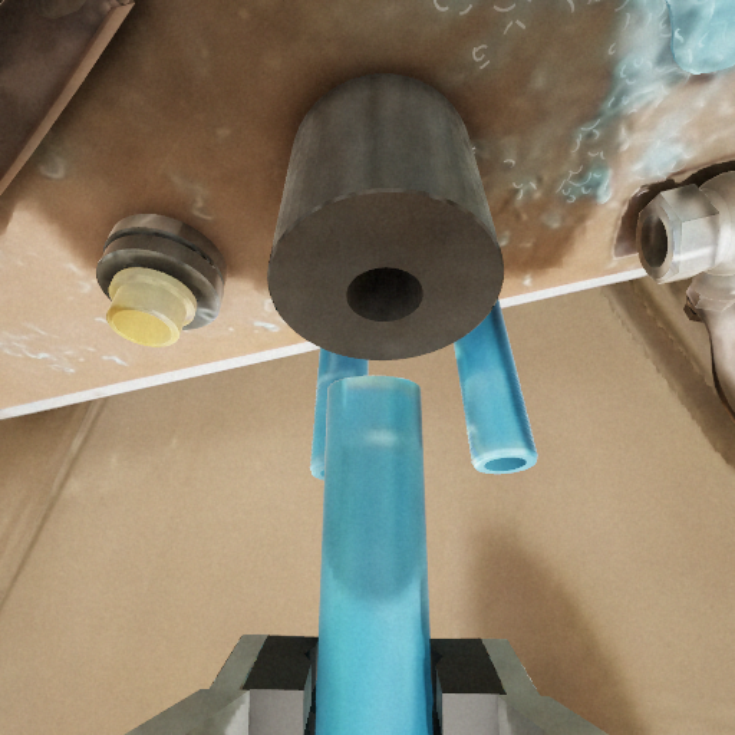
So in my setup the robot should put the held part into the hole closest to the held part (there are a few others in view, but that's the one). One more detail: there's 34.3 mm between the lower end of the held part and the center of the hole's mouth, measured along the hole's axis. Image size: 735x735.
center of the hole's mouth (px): (384, 296)
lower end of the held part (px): (374, 388)
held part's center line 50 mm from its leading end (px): (374, 638)
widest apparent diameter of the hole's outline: 77 px
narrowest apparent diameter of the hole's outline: 54 px
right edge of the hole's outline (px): (423, 295)
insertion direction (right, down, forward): [0.00, -0.83, 0.55]
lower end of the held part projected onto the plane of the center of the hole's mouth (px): (373, 282)
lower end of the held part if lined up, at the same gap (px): (387, 399)

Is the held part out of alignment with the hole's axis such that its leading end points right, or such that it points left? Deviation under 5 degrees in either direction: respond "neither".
neither

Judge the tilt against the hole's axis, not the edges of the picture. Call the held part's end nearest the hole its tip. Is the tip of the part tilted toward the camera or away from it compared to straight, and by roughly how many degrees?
Toward the camera, 15°

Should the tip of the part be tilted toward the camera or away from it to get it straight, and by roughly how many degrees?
Away from the camera, 15°

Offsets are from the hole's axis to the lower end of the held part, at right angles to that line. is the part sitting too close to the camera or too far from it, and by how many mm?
too close to the camera, 5.8 mm

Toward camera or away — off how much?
5.8 mm toward the camera.
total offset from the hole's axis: 6.6 mm
